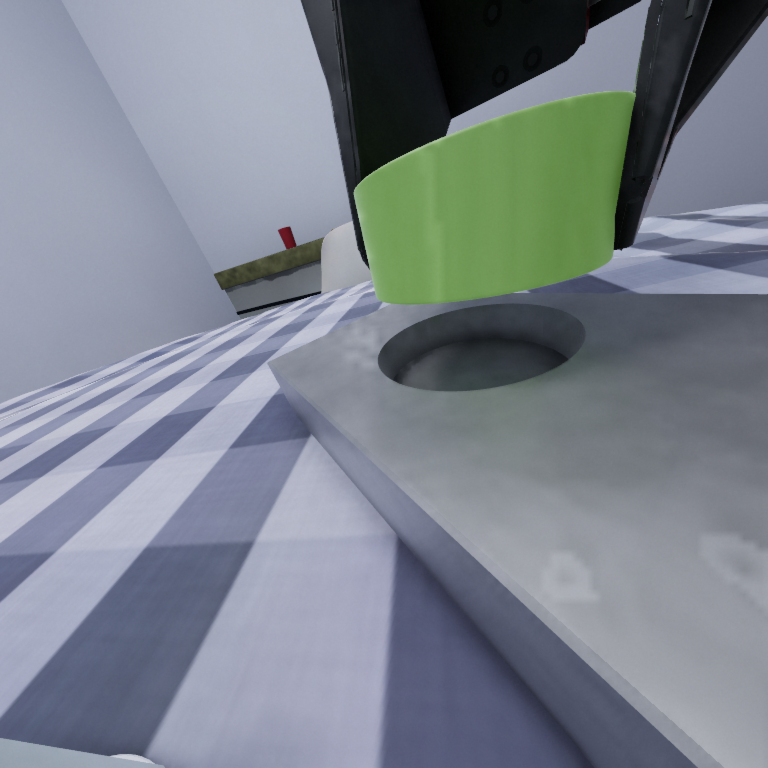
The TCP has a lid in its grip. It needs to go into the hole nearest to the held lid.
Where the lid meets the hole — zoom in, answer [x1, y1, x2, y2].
[260, 10, 700, 450]
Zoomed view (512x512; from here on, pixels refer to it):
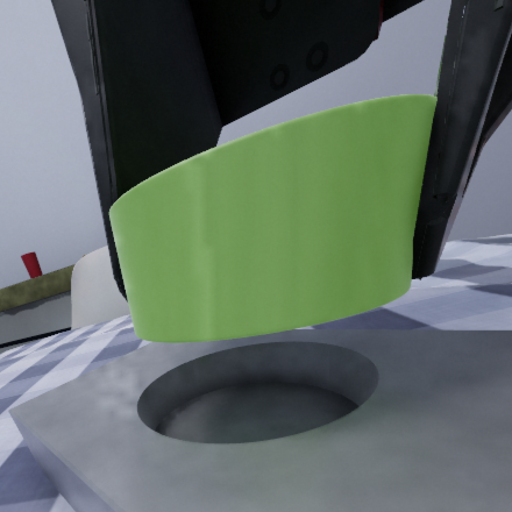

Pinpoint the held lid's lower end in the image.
(252, 308)

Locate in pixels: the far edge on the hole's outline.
(240, 346)

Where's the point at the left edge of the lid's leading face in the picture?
(139, 328)

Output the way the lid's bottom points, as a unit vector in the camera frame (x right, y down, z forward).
[0.21, 0.86, 0.46]

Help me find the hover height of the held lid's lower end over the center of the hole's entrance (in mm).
17 mm

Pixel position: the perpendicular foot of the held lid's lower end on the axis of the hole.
(233, 309)

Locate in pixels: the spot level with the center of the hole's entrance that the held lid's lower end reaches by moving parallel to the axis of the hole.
(258, 383)

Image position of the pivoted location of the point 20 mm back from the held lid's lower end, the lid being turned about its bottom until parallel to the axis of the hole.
(242, 189)

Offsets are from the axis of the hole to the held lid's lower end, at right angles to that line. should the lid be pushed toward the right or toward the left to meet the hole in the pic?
toward the left

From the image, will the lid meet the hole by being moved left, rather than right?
Yes

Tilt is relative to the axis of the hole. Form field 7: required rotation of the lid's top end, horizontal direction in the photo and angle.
Left, 3°

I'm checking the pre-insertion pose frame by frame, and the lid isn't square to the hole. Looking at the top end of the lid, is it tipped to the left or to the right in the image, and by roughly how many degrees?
To the right, about 3°

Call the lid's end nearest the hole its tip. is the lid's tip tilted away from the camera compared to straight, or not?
no

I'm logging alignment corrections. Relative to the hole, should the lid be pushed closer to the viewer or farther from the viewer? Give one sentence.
It should be pushed farther from the viewer.

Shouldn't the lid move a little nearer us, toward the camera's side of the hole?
No
